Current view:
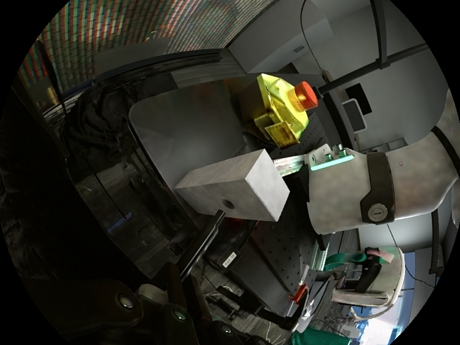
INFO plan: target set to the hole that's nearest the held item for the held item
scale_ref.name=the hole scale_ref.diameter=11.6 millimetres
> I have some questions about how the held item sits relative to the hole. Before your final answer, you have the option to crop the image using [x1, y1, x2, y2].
[170, 170, 270, 270]
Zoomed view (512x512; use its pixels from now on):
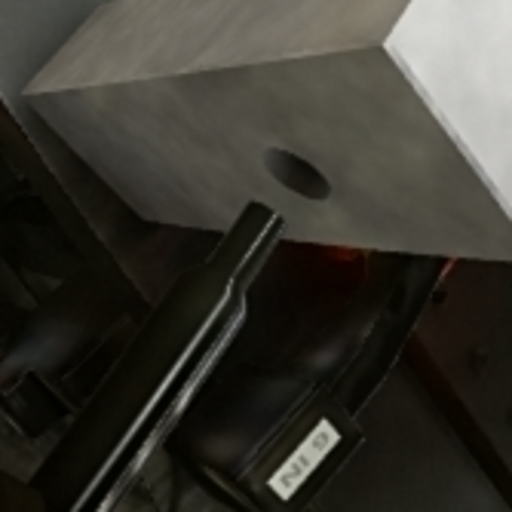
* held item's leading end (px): (266, 215)
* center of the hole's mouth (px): (296, 175)
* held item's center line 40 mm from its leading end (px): (86, 476)
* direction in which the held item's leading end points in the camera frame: [0.50, -0.67, 0.55]
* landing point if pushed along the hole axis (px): (309, 152)
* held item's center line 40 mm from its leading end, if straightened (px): (84, 475)
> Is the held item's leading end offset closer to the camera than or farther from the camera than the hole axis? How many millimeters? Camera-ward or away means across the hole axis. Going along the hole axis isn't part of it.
closer, 8.6 mm
